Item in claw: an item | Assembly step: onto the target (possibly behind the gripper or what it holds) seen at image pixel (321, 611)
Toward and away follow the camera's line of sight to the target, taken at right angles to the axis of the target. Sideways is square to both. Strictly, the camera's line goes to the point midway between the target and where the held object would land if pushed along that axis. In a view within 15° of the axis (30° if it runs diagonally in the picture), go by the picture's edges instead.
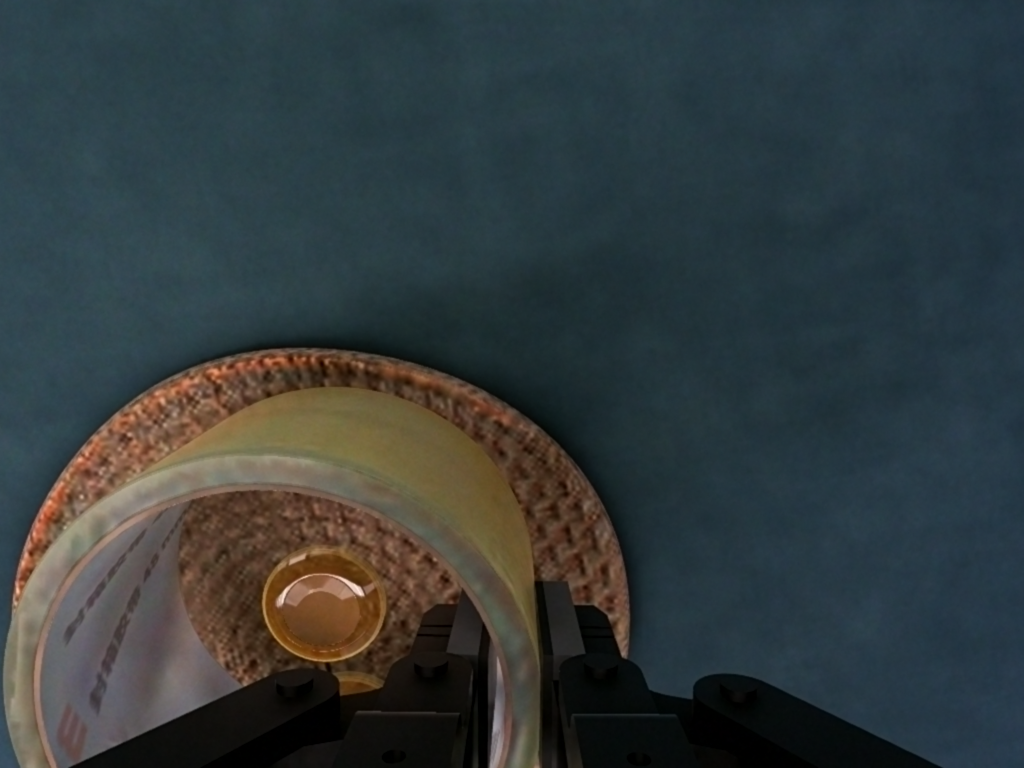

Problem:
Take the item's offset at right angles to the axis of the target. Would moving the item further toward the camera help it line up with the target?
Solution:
No
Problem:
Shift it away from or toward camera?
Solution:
Away
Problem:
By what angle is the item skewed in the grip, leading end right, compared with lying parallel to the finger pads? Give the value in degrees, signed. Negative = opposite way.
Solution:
-1
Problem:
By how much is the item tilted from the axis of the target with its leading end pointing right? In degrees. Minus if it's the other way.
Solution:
1
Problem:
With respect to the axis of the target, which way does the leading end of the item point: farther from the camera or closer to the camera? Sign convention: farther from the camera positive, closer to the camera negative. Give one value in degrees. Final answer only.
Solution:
-1
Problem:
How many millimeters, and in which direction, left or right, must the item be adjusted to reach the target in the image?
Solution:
1 mm, left
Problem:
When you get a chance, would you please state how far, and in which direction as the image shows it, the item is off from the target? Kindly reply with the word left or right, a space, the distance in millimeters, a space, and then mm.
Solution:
right 1 mm
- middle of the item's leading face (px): (343, 573)
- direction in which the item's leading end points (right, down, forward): [0.00, -0.19, 0.98]
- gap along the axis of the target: 5 mm
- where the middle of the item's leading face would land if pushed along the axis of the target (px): (346, 565)
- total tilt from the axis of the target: 1°
